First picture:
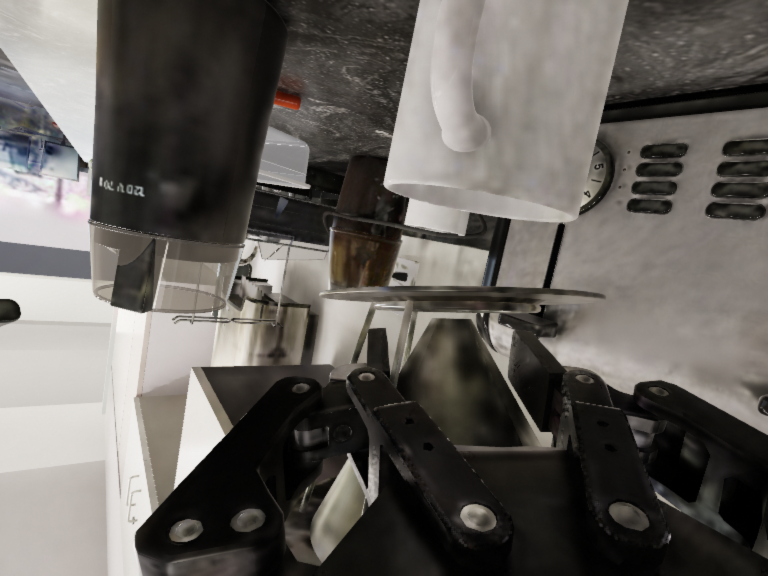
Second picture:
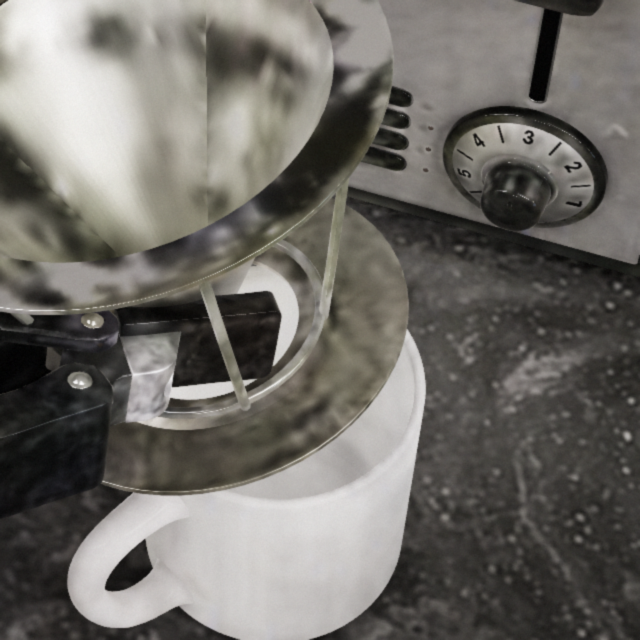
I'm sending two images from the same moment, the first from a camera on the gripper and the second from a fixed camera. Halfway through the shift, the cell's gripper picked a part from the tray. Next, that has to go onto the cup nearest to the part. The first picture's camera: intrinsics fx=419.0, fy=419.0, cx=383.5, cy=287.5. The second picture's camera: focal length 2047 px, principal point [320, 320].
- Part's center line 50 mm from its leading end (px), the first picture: [453, 432]

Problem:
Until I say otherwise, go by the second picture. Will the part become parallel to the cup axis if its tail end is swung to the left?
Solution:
No

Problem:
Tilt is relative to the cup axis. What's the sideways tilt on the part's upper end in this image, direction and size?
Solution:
Left, 13°
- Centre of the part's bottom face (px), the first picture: [454, 296]
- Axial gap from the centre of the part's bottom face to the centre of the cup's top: 36.9 mm
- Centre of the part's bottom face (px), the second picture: [209, 331]
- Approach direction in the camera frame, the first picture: [0.19, -0.97, -0.12]
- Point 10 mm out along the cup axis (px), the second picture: [279, 358]
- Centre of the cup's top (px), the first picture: [476, 204]
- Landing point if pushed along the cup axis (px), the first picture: [476, 197]
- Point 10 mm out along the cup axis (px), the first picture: [470, 228]

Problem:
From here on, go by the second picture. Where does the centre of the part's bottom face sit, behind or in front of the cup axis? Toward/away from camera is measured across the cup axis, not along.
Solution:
In front

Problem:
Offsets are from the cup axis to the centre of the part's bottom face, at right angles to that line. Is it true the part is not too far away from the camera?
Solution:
Yes
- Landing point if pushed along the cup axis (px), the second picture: [210, 412]
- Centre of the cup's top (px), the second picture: [279, 379]
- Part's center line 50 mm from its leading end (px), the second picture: [158, 192]
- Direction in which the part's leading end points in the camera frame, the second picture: [0.20, 0.64, 0.74]

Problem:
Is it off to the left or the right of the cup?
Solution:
left

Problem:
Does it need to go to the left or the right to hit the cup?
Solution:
right

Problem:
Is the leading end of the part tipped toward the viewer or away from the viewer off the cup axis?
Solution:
Toward

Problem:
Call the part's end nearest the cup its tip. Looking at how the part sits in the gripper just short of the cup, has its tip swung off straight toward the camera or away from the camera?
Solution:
Its tip has swung 6° toward the camera.
